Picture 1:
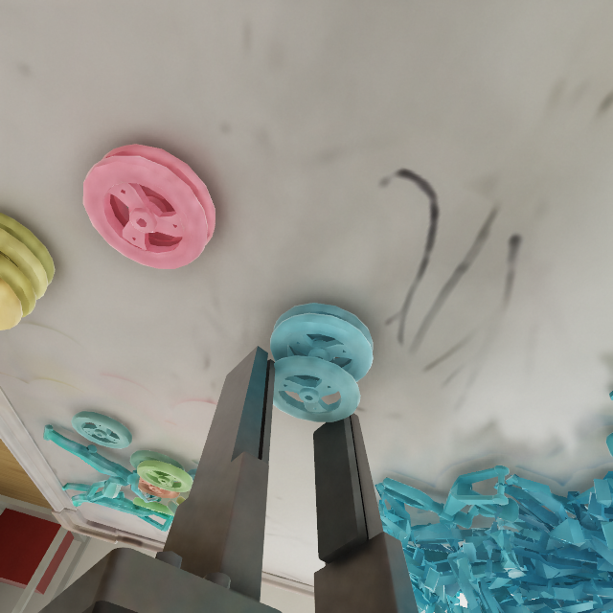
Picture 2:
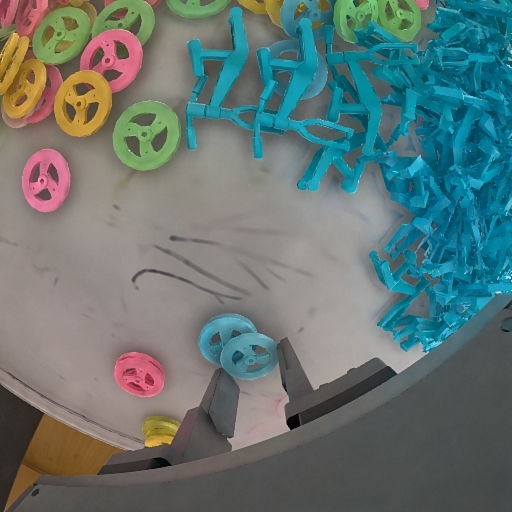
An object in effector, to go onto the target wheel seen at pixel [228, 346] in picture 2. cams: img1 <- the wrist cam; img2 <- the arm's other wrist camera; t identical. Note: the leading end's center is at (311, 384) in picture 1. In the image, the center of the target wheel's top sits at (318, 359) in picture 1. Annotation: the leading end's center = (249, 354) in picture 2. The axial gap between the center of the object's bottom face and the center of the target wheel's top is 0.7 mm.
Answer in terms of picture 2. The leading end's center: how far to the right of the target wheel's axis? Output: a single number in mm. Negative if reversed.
+10
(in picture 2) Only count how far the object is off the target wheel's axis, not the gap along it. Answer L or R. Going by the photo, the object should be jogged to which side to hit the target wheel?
L
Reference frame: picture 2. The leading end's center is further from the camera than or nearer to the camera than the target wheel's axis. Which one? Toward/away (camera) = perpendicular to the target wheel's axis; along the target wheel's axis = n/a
Further
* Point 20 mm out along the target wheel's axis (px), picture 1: (304, 419)
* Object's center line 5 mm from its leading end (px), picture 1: (308, 397)
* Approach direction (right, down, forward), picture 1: [0.20, -0.69, 0.69]
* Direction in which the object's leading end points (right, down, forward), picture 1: [0.20, -0.69, 0.70]
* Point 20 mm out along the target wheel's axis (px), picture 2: (231, 373)
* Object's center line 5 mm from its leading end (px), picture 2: (251, 360)
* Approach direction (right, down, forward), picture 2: [-0.14, -0.33, 0.93]
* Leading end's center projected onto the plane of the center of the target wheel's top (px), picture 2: (249, 353)
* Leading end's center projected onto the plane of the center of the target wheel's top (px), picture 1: (312, 382)
